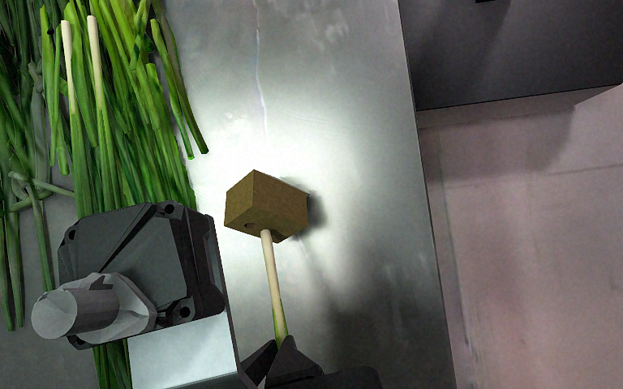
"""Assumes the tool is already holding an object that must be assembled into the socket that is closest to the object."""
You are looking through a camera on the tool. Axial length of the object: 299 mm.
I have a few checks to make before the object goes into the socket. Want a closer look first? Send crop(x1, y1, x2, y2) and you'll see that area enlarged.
crop(210, 200, 310, 300)
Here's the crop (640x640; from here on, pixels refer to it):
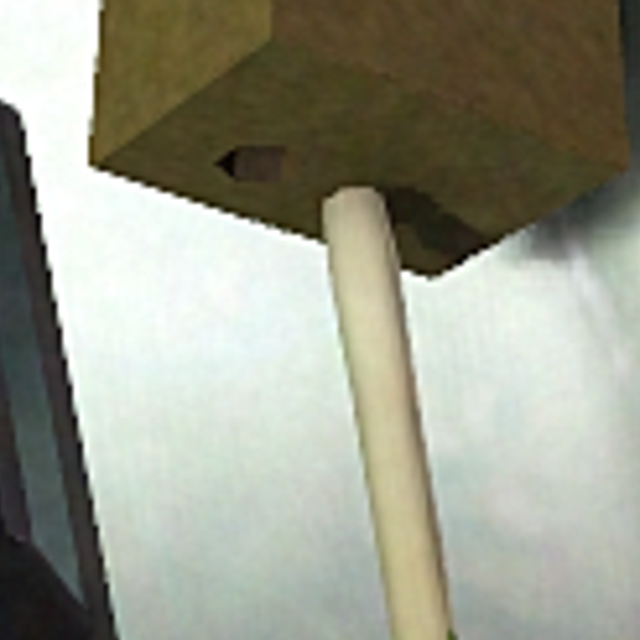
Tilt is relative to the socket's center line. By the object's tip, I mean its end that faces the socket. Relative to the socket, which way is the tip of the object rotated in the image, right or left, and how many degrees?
Left, 9 degrees
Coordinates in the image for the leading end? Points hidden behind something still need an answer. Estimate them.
(350, 188)
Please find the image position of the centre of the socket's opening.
(260, 164)
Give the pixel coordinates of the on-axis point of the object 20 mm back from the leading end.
(381, 373)
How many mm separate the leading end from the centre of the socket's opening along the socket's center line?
3 mm
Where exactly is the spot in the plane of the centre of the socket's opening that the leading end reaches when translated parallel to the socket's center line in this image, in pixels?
(351, 162)
